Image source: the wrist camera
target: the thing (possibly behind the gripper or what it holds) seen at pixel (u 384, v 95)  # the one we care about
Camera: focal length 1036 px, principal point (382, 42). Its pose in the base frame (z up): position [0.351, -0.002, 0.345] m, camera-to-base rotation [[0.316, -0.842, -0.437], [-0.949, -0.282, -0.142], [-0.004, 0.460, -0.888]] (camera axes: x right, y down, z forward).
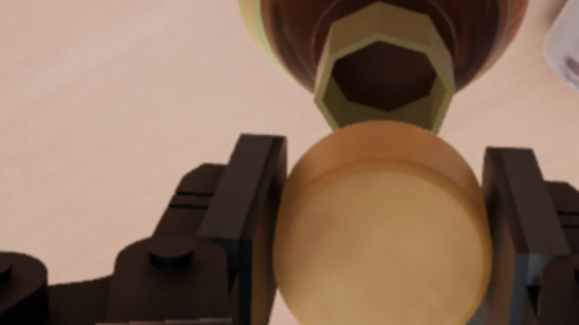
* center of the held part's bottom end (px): (382, 214)
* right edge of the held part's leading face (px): (484, 214)
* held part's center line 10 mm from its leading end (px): (381, 244)
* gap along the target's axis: 35.3 mm
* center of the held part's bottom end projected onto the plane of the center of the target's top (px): (382, 96)
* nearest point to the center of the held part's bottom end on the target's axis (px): (384, 213)
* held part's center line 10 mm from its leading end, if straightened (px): (381, 256)
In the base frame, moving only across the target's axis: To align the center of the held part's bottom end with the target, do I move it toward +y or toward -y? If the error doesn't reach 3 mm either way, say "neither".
neither
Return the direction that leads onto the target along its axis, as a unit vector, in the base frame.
[0.00, 0.00, -1.00]
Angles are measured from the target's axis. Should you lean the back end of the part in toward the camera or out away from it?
away
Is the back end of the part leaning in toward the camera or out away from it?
toward
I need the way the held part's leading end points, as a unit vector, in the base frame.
[-0.19, -0.07, -0.98]
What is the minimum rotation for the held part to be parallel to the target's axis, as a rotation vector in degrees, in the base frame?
[4, -11, 0]
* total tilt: 12°
